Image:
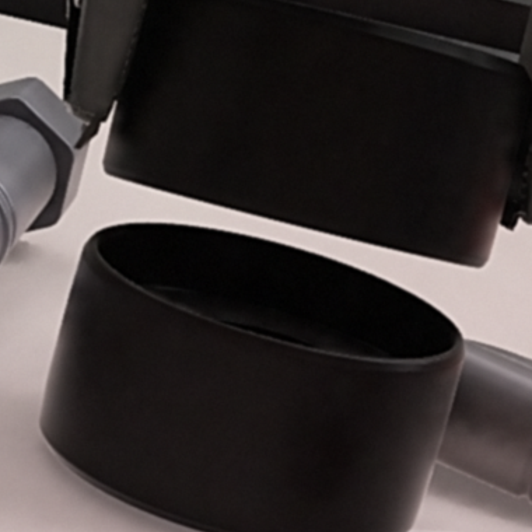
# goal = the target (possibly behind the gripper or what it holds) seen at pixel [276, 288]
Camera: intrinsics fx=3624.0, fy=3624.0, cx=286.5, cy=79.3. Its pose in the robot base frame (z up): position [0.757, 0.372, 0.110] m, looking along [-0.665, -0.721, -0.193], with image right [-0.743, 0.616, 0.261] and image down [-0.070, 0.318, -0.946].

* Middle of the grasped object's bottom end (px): [292, 221]
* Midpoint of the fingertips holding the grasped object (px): [306, 163]
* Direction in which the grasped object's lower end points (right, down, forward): [-0.24, 0.97, -0.02]
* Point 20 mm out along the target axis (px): [323, 121]
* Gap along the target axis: 8.0 mm
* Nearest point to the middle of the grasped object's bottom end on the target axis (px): [295, 221]
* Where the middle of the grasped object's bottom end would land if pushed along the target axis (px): [274, 288]
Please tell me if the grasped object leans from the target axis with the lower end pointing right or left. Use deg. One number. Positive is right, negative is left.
1
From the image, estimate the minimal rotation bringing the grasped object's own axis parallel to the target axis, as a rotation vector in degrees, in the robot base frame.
[-10, 7, 0]
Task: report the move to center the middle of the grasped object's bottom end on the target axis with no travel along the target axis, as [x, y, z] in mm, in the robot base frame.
[-0.3, 0.1, 0.0]
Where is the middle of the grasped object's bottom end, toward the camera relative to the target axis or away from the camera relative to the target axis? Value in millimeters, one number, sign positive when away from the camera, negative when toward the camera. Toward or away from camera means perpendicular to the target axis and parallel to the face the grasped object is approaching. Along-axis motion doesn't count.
-0.1
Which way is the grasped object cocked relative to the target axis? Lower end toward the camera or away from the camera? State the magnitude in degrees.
Toward, 12 degrees
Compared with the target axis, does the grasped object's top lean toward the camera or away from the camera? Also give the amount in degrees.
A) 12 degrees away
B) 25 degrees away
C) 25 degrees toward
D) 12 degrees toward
A
